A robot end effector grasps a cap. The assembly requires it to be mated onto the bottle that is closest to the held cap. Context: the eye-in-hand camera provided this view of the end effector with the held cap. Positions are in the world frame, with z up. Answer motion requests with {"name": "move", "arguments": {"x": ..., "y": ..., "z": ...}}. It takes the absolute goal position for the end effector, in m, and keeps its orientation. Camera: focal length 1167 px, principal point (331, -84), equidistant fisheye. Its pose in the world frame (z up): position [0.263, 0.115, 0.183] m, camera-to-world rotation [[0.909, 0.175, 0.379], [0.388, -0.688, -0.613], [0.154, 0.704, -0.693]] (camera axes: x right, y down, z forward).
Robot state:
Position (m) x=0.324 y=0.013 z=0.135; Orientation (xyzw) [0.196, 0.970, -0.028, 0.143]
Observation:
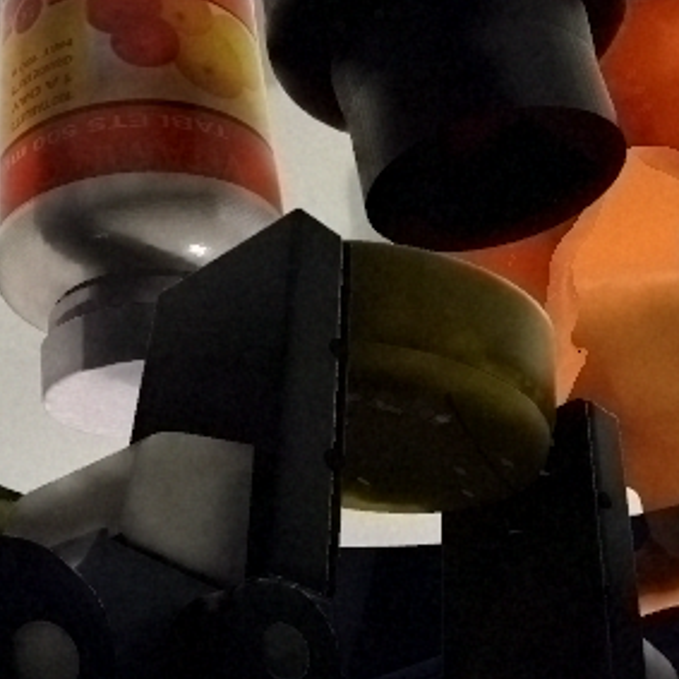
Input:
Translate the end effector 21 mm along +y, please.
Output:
{"name": "move", "arguments": {"x": 0.324, "y": 0.034, "z": 0.135}}
